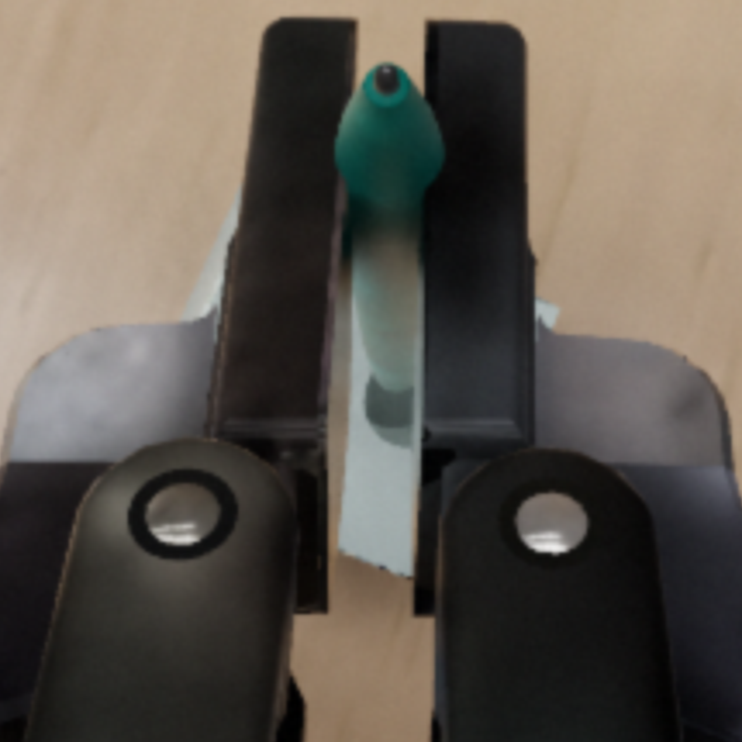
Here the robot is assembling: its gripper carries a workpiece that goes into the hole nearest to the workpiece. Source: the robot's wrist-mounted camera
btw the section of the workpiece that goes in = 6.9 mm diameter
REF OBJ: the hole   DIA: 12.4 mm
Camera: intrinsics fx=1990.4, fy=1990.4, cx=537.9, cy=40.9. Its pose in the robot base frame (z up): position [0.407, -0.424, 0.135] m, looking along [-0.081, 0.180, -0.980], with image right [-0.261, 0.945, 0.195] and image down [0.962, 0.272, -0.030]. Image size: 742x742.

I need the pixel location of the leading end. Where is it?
[397, 368]
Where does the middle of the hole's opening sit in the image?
[411, 400]
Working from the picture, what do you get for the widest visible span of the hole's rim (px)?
96 px
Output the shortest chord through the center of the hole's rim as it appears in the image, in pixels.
93 px
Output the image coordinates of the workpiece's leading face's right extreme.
[421, 367]
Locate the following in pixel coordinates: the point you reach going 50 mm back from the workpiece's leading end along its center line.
[395, 310]
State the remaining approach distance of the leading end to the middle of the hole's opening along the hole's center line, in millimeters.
Can't tell exactly when looking along the axis: roughly 0 to 22 mm. A look from the side would settle it.
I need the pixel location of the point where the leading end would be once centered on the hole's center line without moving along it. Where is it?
[420, 410]
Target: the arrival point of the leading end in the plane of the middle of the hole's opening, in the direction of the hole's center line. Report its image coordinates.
[388, 359]
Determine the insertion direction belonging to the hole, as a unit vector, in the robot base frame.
[0.00, 0.00, -1.00]
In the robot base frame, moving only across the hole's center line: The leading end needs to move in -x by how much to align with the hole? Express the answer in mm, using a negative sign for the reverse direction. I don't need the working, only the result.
-4.3
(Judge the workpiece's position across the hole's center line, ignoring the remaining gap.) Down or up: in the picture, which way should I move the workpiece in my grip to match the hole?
down
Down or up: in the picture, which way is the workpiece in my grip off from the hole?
up
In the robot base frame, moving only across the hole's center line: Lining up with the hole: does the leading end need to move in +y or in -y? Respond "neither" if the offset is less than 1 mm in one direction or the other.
+y
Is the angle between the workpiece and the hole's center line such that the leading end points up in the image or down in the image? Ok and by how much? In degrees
down, 14°
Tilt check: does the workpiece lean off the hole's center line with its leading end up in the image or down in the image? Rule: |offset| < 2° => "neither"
down
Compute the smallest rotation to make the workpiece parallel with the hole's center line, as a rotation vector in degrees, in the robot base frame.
[-11, 12, 0]
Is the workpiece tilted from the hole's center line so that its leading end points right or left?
right
